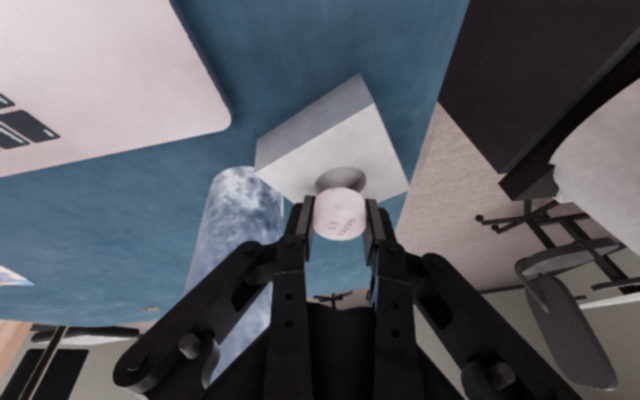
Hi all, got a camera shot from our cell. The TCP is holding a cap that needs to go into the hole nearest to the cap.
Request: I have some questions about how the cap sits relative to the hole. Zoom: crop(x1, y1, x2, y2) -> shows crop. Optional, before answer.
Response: crop(300, 140, 400, 240)
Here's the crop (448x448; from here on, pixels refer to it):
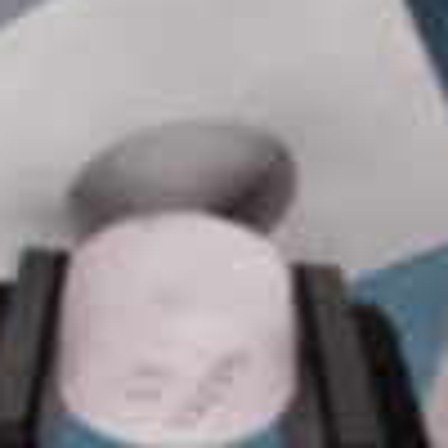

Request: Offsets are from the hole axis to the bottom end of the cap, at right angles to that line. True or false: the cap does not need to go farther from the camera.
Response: True

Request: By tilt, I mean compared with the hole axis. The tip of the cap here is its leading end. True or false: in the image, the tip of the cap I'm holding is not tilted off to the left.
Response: True

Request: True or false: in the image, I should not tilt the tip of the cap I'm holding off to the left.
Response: False

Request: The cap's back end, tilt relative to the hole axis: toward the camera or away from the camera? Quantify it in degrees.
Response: 7 deg toward

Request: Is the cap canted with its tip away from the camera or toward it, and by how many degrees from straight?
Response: Tip away from the camera, 7°

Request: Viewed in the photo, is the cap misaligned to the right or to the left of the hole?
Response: Left

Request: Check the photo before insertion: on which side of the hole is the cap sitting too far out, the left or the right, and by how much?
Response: The left, 3.2 mm

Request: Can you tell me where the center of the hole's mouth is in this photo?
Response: (180, 202)

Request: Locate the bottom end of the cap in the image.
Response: (176, 290)

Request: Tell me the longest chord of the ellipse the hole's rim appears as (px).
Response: 236

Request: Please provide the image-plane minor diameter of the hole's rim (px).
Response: 150

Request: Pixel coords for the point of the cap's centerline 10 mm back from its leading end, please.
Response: (176, 346)

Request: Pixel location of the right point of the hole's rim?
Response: (297, 177)

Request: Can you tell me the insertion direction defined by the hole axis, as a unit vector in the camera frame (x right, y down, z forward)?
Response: [-0.11, -0.80, 0.59]

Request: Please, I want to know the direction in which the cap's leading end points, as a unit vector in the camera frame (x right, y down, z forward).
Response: [0.07, -0.75, 0.66]

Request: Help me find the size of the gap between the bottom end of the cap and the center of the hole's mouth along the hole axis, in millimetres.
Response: 13.6

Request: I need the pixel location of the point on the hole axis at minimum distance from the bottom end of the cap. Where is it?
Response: (196, 275)

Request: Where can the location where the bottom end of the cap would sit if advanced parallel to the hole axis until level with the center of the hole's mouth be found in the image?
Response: (162, 217)

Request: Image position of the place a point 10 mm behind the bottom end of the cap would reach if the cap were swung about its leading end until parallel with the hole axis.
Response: (189, 349)
